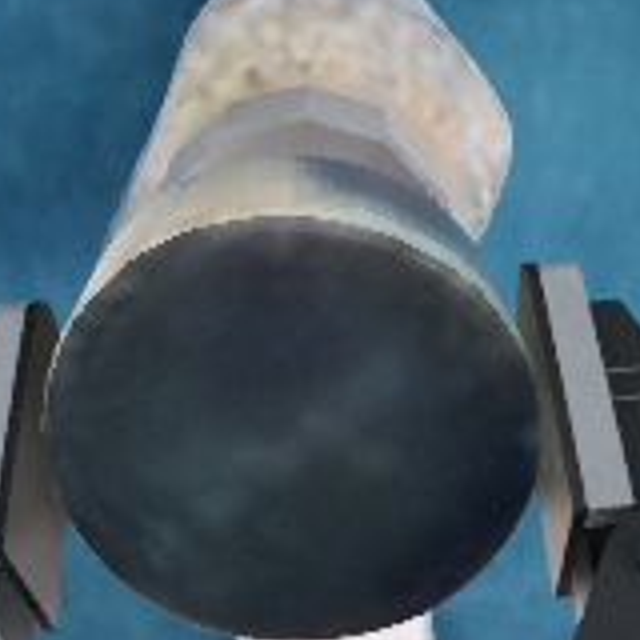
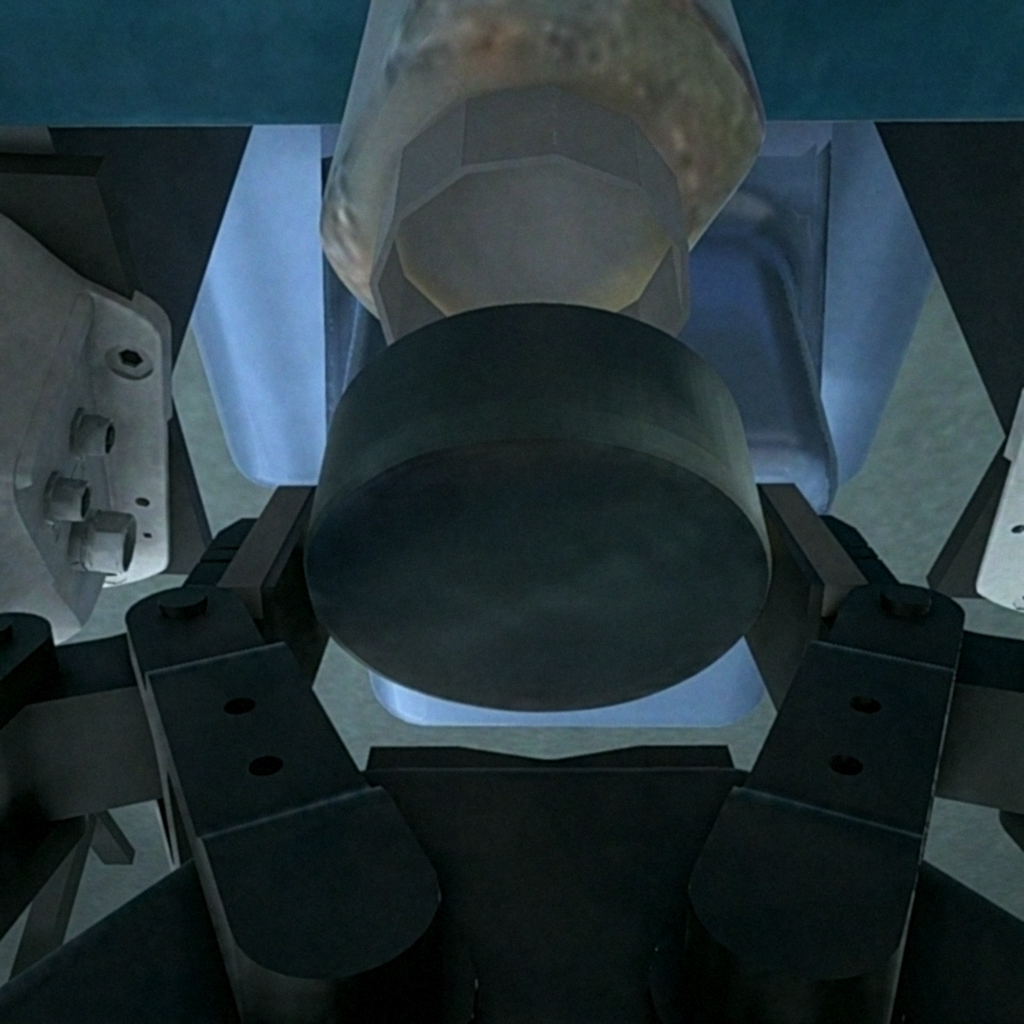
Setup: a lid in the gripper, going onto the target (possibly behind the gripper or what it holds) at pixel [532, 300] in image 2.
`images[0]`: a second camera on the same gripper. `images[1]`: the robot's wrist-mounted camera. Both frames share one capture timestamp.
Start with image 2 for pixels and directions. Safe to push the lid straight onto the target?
Yes. It's lined up and straight, so guide it straight on.
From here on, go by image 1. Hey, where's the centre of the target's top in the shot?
[299, 269]
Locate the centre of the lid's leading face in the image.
[294, 365]
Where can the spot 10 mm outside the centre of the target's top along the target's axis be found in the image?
[298, 292]
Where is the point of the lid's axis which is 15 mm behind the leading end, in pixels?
[292, 416]
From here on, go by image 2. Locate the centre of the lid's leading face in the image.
[535, 466]
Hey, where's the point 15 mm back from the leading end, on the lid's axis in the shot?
[537, 545]
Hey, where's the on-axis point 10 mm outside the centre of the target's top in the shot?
[532, 338]
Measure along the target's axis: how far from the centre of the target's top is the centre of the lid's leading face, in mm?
38 mm
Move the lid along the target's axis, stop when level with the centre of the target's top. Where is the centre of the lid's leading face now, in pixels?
[534, 302]
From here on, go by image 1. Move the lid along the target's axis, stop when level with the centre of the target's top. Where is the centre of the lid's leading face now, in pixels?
[297, 266]
